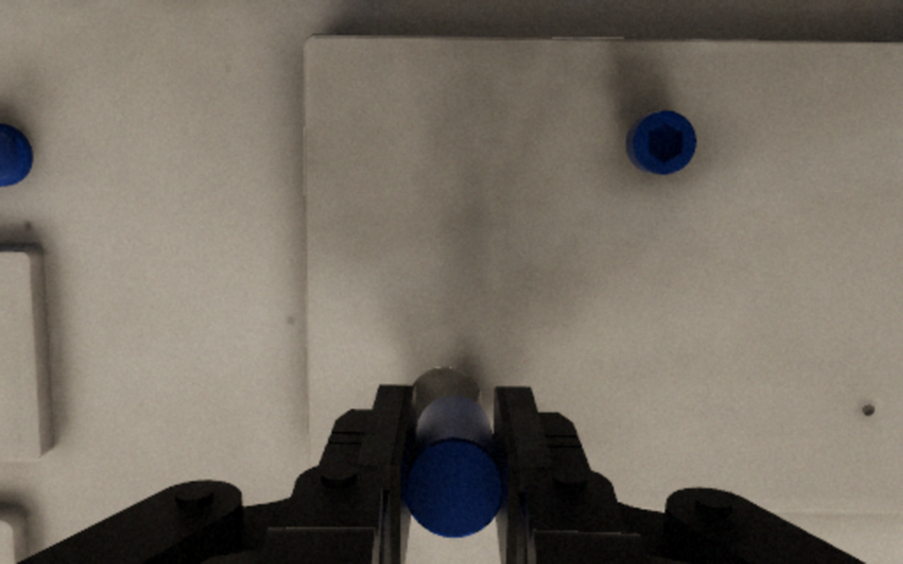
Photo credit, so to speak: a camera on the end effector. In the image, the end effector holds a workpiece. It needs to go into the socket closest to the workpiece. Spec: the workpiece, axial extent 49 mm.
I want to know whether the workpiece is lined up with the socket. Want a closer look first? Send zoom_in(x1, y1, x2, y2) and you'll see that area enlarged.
zoom_in(260, 224, 600, 564)
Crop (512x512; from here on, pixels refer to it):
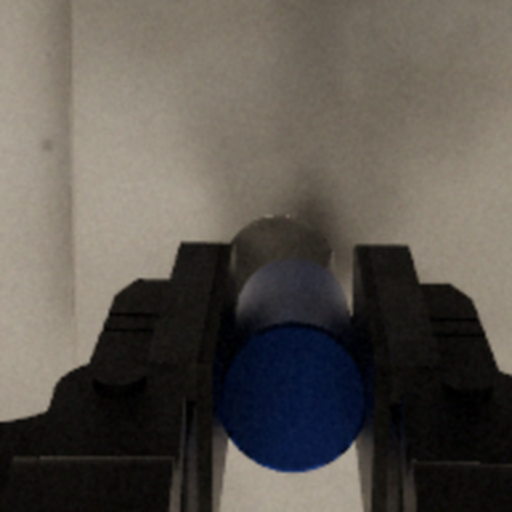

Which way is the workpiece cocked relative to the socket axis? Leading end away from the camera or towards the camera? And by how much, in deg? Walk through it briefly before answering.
If it were straight, the workpiece would be seen about 18° from end-on
It's seen about 11° from end-on
Its rear end leans 18 - 11 = 7° towards the camera, so its leading end points away from the camera
Answer: away, 7°

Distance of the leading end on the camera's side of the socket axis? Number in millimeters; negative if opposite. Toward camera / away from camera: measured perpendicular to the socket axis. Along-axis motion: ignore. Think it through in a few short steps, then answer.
Leading end at (292, 312), socket at (279, 270)
Gap along the axis ≈ 7.8 mm
Pushed straight in, it lands at (292, 296)
Its miss has a component of 25.4 px away from the camera
Scale that way ≈ 6.39 px/mm
Offset = 25.4 / 6.39 = 4.0 mm
Answer: -4.0

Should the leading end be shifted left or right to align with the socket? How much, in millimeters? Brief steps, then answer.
Leading end at (292, 312), socket at (279, 270)
Gap along the axis ≈ 7.8 mm
Pushed straight in, it lands at (292, 296)
Its miss has a component of 14.7 px right
Scale that way ≈ 6.6 px/mm
Offset = 14.7 / 6.6 = 2.2 mm
Answer: left, 2.2 mm

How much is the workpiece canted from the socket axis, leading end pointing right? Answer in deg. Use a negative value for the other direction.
0

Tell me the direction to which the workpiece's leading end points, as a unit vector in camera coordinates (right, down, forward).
[0.00, -0.01, 1.00]

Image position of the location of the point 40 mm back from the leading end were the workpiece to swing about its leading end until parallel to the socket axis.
(291, 425)

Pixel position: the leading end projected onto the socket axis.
(278, 285)
